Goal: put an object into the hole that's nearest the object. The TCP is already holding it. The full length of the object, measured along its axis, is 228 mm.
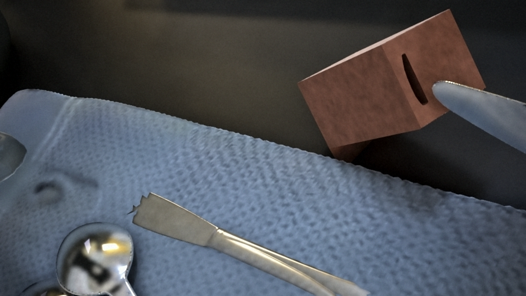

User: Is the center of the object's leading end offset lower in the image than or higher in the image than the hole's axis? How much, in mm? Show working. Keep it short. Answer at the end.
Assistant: Leading end at x=432, y=87, hole at x=412, y=80
Gap along the axis ≈ 7.5 mm
Pushed straight in, it lands at x=417, y=92
Its miss has a component of 12.9 px down in the image
Scale that way ≈ 3.02 px/mm
Offset = 12.9 / 3.02 = 4.3 mm
=> lower, 4.3 mm

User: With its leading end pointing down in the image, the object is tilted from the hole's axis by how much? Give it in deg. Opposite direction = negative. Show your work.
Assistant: Leading end at x=432, y=87
20 mm back along its center line: x=480, y=109
If it were straight, that would be at x=477, y=74
The difference has a component of 35.5 px down in the image
At about 3.42 px/mm, that's 35.5 / 3.42 = 10.4 mm
Its back end leans asin(10.4 / 20) = 31° that way, so its leading end points up in the image
=> -31

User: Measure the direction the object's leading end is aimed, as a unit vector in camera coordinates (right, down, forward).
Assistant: [-0.49, -0.40, 0.77]

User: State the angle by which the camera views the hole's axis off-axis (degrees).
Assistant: 39°

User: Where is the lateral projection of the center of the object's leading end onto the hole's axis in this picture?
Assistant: x=427, y=75
